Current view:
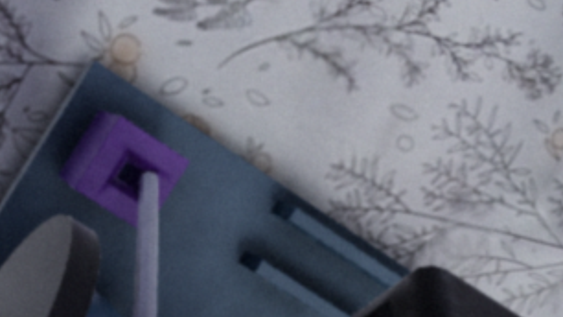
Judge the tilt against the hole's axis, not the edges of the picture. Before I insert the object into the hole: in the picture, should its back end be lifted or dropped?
Lifted
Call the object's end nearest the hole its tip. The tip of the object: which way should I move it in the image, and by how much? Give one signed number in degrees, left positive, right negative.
13.4°
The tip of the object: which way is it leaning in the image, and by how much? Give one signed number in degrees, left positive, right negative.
-13.4°
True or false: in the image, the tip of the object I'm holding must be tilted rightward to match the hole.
False
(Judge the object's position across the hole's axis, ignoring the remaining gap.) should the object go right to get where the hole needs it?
no
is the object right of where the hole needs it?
yes
